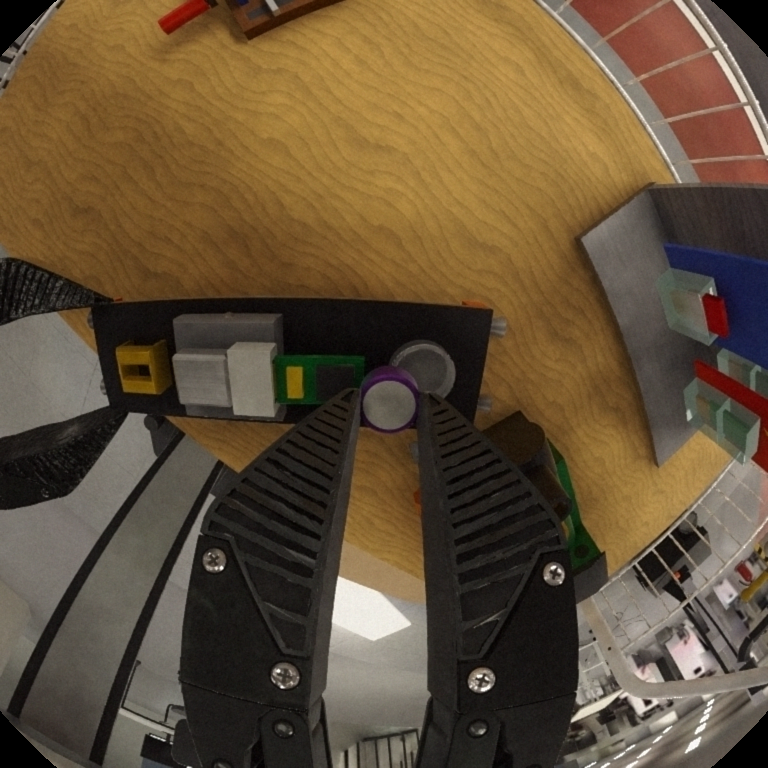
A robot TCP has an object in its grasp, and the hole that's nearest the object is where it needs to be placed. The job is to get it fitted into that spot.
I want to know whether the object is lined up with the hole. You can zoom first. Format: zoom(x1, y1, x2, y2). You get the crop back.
zoom(280, 280, 470, 470)
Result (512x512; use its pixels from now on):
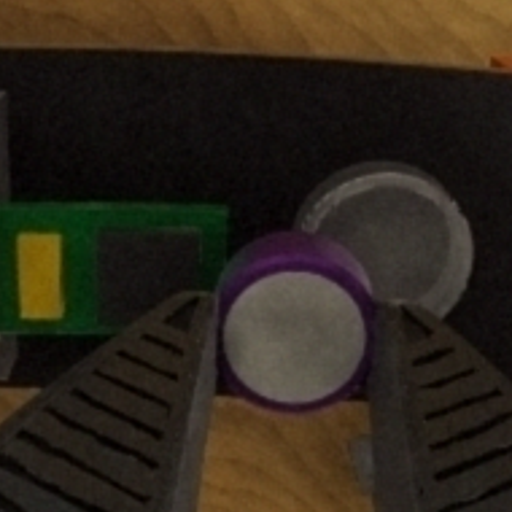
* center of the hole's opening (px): [384, 261]
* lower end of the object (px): [293, 306]
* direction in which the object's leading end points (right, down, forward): [0.01, -0.31, 0.95]
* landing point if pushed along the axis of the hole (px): [287, 267]
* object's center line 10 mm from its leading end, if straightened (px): [300, 346]

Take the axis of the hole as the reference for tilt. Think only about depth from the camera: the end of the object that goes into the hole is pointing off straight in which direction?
Away from the camera

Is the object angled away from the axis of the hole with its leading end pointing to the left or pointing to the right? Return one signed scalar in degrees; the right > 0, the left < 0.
+2
